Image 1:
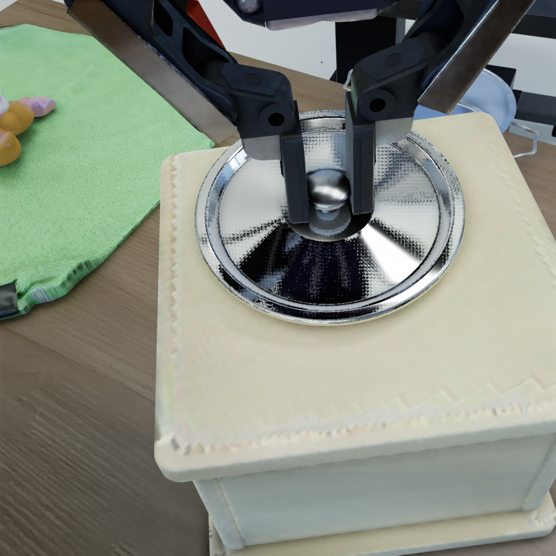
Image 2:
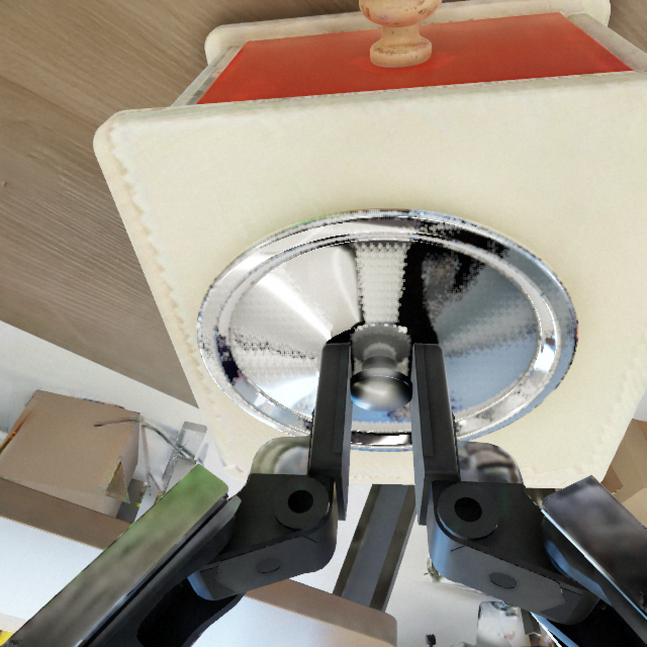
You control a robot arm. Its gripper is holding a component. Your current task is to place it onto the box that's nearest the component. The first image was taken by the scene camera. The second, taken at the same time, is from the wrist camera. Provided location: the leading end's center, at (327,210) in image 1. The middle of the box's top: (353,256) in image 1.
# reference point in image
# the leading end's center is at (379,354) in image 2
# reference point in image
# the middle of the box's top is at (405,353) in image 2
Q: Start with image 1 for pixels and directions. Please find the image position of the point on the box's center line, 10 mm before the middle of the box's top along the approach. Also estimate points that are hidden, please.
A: (353,238)

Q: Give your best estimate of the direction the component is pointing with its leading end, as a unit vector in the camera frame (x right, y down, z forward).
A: [0.08, 0.54, 0.84]

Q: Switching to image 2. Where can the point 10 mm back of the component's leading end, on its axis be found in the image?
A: (379,384)

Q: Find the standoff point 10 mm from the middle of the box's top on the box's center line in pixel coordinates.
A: (406,377)

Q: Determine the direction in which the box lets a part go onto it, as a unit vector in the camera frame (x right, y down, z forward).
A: [0.09, -0.66, 0.74]

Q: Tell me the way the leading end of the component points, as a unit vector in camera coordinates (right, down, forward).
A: [0.07, -0.75, 0.66]

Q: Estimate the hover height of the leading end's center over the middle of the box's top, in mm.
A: 12.9 mm

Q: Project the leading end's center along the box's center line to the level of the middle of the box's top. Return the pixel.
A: (380,323)

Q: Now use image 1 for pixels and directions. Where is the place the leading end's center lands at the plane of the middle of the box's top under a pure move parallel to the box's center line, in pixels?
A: (328,234)

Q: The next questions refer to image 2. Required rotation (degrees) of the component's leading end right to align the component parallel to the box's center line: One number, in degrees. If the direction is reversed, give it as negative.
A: 0

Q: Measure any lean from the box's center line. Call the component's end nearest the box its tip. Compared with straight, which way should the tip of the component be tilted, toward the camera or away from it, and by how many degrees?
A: Away from the camera, 7°

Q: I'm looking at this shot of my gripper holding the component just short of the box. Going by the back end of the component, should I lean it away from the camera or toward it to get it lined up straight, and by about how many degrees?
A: Toward the camera, 7°

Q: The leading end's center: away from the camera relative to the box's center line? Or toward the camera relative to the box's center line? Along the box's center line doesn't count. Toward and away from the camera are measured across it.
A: Toward

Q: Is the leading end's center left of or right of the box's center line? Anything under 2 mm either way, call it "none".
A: Left

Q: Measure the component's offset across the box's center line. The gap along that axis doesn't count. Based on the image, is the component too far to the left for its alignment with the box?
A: Yes
